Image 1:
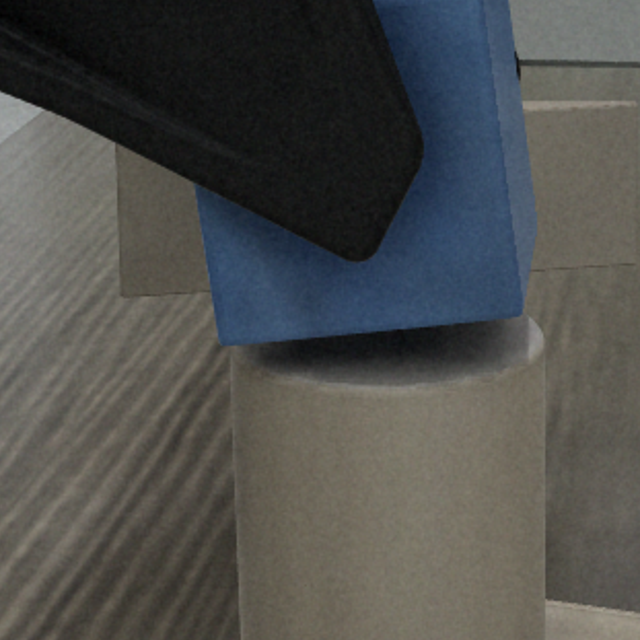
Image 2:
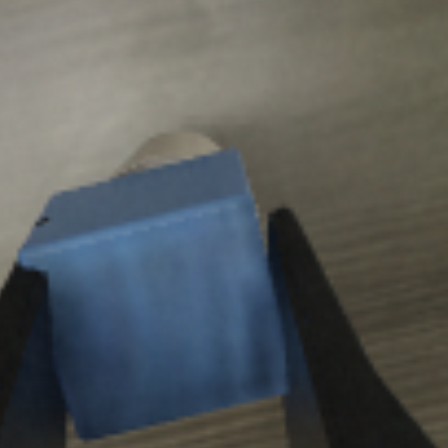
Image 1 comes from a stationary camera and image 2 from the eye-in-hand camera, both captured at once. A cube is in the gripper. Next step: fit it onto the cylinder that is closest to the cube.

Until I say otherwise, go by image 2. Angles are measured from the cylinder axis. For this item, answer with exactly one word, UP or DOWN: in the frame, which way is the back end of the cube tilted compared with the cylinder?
DOWN

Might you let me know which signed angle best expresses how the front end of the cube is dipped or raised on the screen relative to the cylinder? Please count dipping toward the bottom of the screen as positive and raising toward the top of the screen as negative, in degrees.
-7°

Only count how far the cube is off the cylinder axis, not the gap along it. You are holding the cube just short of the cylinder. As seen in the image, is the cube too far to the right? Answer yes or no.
No
